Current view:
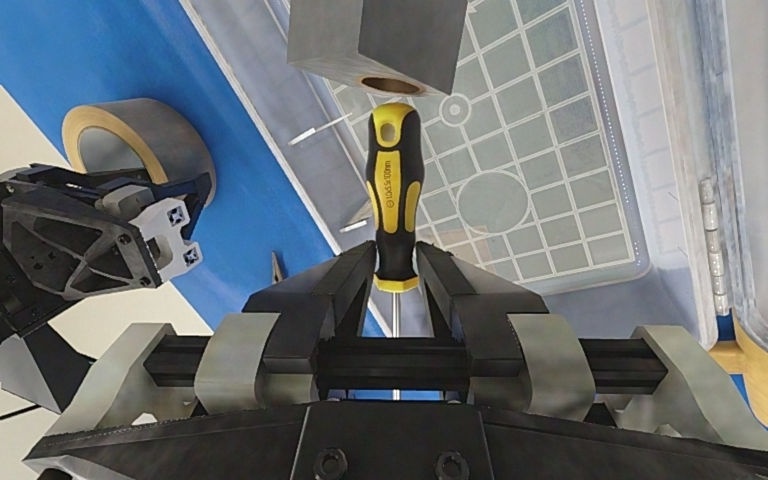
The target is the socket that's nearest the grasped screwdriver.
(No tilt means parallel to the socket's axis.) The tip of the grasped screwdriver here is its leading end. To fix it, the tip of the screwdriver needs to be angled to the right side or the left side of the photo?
It needs to be angled to the right side.

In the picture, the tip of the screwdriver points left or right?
left

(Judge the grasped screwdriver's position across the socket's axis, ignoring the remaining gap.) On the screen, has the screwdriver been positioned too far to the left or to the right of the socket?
It has been positioned too far to the right.

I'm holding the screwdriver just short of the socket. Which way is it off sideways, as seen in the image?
Right.
